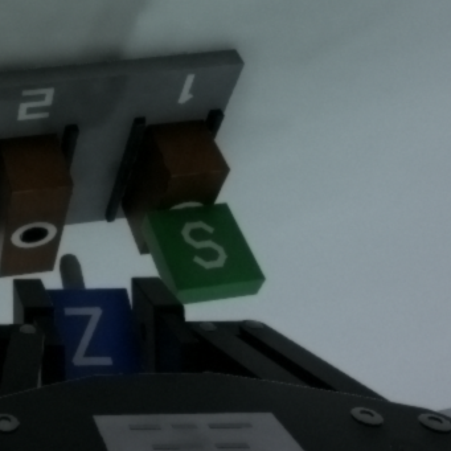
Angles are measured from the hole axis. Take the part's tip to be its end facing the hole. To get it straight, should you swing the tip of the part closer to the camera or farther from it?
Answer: closer
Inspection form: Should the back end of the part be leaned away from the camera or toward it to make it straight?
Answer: The back end should be leaned 3° away from the camera.
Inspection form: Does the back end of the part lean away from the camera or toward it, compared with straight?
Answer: The back end leans 3° toward the camera.
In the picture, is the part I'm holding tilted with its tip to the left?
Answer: No
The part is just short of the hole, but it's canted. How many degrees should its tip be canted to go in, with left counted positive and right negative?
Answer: +6°
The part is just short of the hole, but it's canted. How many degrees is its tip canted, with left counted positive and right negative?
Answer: -6°
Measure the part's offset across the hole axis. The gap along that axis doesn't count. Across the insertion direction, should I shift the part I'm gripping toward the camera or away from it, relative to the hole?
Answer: I should shift it away from the camera.
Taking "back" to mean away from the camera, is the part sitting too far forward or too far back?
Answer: too far forward
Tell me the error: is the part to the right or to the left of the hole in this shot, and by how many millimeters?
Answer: To the right, 7.7 millimeters
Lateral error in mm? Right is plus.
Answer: 7.7 mm
